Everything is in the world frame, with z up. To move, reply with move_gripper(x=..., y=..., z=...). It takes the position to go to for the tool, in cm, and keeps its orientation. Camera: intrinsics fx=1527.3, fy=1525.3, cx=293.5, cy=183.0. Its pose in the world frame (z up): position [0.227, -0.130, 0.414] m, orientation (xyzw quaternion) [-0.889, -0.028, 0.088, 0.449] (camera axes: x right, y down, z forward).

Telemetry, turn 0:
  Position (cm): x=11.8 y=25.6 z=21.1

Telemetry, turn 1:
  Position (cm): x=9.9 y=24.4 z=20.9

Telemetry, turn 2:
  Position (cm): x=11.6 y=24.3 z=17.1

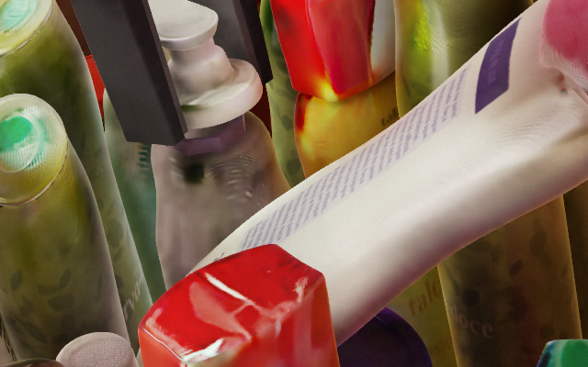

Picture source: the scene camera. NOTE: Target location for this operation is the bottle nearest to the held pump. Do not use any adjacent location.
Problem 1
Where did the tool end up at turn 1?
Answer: x=9.9 y=24.4 z=20.9

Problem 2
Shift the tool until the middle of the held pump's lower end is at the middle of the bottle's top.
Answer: move_gripper(x=11.1, y=24.6, z=16.4)
